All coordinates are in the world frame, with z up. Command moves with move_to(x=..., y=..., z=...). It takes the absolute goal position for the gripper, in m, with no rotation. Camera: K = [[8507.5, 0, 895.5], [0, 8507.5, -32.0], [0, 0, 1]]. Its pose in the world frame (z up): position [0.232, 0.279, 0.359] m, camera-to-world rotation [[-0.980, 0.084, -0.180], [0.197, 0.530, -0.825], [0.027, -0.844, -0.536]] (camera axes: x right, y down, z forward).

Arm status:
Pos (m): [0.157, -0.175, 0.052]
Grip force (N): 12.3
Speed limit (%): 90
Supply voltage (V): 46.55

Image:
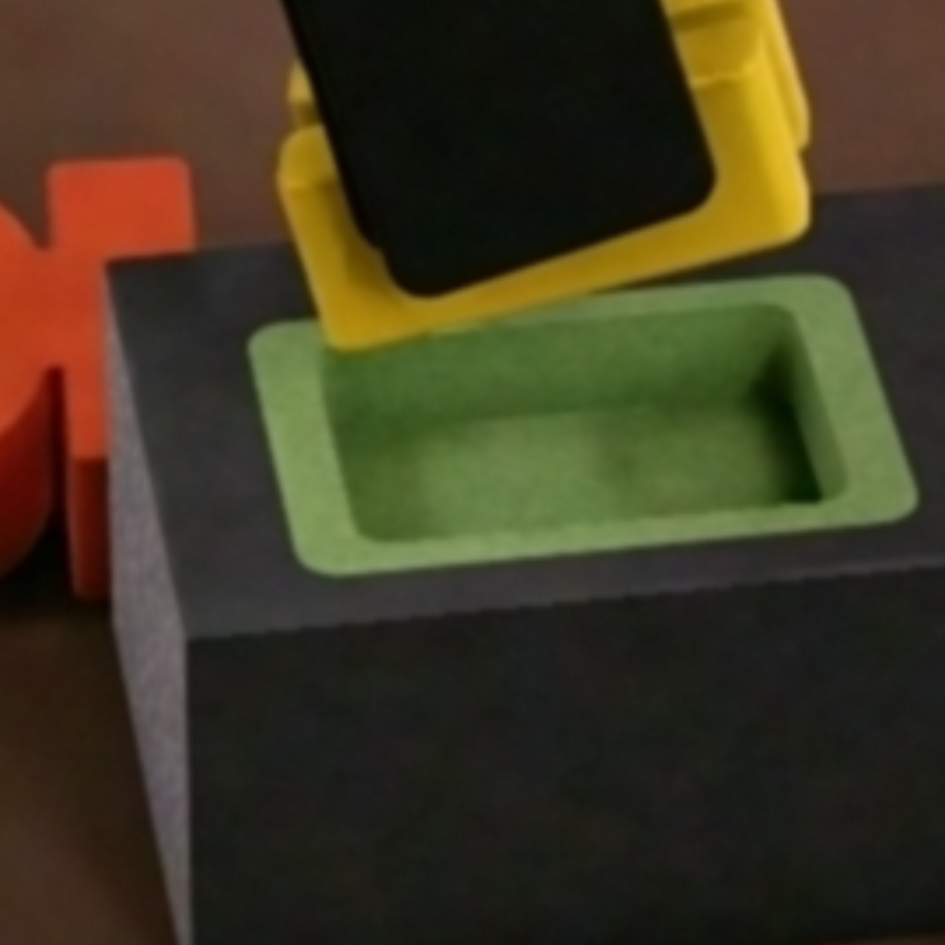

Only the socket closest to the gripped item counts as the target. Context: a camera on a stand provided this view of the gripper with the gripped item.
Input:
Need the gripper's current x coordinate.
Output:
0.157 m
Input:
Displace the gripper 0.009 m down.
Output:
move_to(x=0.157, y=-0.175, z=0.043)
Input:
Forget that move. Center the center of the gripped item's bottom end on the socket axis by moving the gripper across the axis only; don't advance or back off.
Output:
move_to(x=0.157, y=-0.175, z=0.052)
